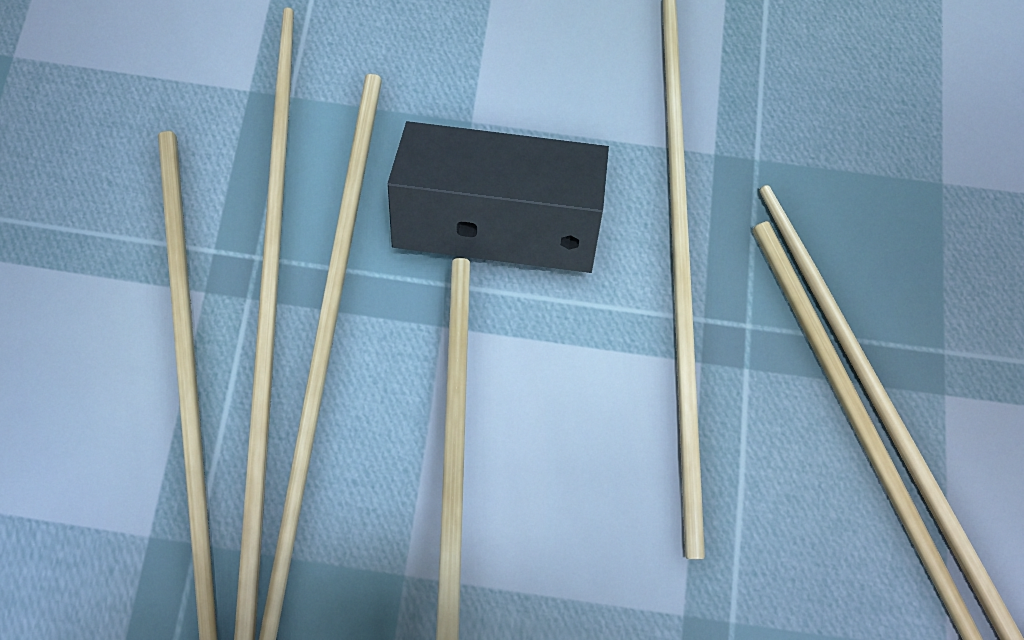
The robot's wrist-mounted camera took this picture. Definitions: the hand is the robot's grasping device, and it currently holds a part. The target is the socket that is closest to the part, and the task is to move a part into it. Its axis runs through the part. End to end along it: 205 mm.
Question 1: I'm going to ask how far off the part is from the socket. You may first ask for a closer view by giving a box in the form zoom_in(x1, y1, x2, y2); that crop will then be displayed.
zoom_in(410, 200, 530, 320)
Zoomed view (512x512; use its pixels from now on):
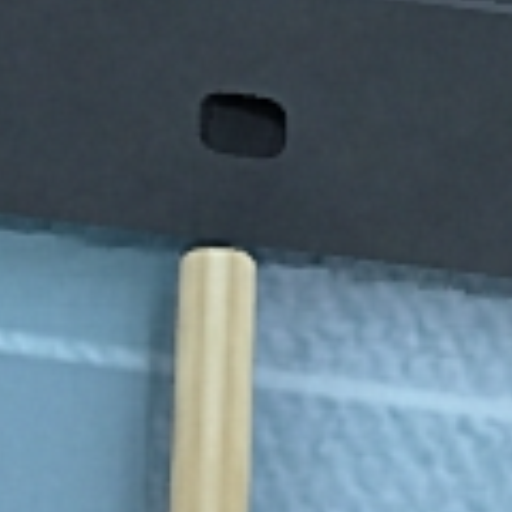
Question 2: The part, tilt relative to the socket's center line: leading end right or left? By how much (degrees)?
Left, 7°
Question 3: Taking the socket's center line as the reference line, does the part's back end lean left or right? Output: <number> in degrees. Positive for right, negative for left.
+7
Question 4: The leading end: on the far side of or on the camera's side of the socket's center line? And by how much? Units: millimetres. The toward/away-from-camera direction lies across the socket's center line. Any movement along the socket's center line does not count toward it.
Far side, 6.3 mm
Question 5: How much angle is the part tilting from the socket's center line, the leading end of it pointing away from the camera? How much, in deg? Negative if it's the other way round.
+1
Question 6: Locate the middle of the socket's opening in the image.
(242, 125)
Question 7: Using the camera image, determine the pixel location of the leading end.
(217, 270)
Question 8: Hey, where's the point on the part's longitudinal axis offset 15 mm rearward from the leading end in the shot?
(211, 440)
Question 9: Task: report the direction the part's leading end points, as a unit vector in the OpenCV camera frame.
[-0.01, -0.77, 0.63]
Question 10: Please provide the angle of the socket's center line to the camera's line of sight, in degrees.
46°
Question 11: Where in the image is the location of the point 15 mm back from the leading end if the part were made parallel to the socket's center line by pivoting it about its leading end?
(181, 439)
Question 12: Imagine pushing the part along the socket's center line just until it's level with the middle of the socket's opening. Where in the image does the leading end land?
(235, 189)
